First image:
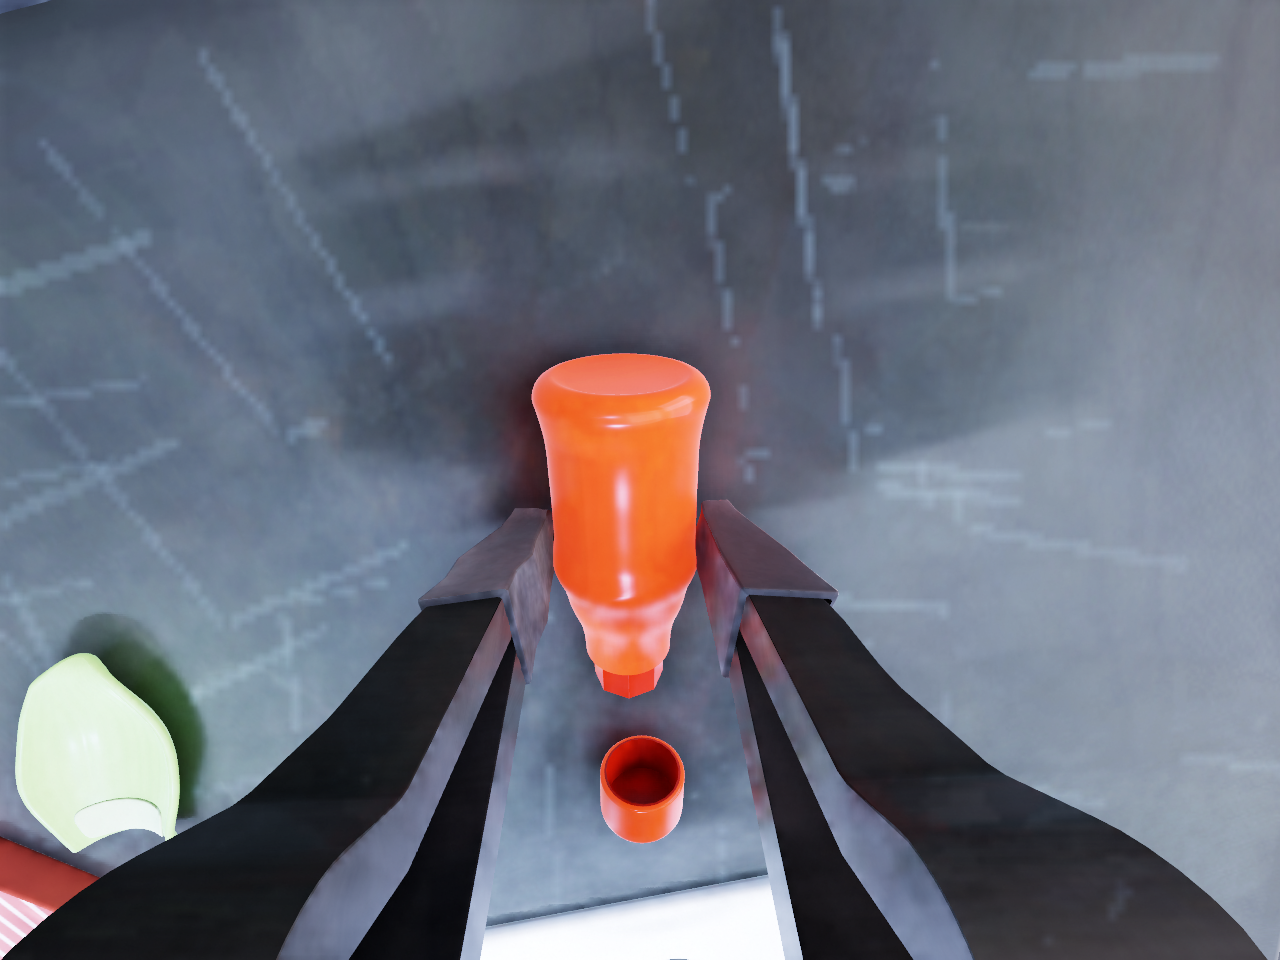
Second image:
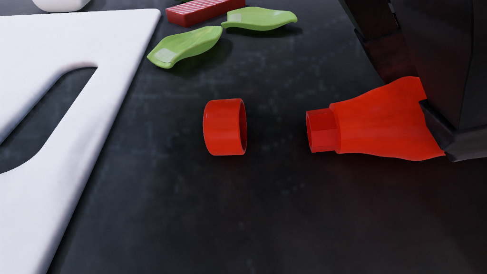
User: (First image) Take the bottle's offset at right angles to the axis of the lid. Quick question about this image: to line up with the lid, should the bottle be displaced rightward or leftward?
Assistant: It should be displaced rightward.
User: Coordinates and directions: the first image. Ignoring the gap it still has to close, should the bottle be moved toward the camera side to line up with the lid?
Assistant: Yes
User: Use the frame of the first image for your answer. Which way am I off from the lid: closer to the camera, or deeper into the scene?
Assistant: Deeper into the scene.
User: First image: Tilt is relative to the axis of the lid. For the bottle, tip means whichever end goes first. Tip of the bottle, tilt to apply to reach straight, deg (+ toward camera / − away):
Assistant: 6°
